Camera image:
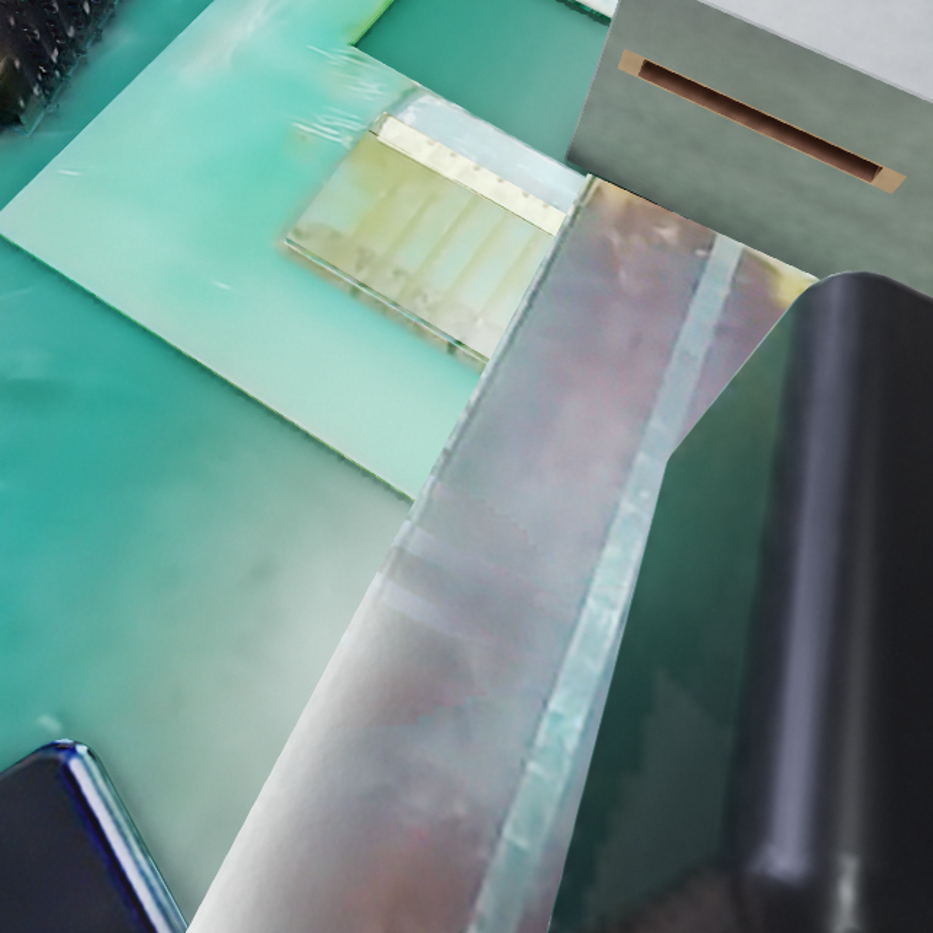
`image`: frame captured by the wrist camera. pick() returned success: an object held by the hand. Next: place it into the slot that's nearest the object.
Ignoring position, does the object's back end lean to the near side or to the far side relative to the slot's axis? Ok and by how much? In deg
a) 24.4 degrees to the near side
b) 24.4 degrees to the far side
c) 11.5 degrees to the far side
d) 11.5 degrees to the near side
d
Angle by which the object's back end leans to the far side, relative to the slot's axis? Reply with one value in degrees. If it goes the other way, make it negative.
-11.5
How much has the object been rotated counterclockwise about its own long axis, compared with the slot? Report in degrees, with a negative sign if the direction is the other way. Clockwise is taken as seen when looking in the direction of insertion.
-2.9
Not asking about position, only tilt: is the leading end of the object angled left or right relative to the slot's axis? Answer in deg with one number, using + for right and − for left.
-4.5
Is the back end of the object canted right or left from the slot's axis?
right
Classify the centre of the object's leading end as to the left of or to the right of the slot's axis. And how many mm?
right, 3 mm
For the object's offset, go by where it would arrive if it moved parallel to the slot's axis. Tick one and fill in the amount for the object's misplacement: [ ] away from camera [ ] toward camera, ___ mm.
Toward camera, 6 mm
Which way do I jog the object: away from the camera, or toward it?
away
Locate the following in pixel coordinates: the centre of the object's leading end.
[707, 230]
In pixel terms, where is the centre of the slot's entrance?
[756, 120]
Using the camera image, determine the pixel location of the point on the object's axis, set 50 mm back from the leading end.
[657, 361]
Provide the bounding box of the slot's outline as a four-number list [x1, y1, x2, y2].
[637, 59, 883, 182]
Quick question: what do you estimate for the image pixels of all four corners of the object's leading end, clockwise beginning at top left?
[589, 170], [833, 285], [827, 292], [585, 178]
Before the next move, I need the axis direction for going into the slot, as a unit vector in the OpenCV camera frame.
[0.51, -0.78, 0.37]
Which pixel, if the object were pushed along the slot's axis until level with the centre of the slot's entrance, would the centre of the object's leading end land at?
[773, 108]
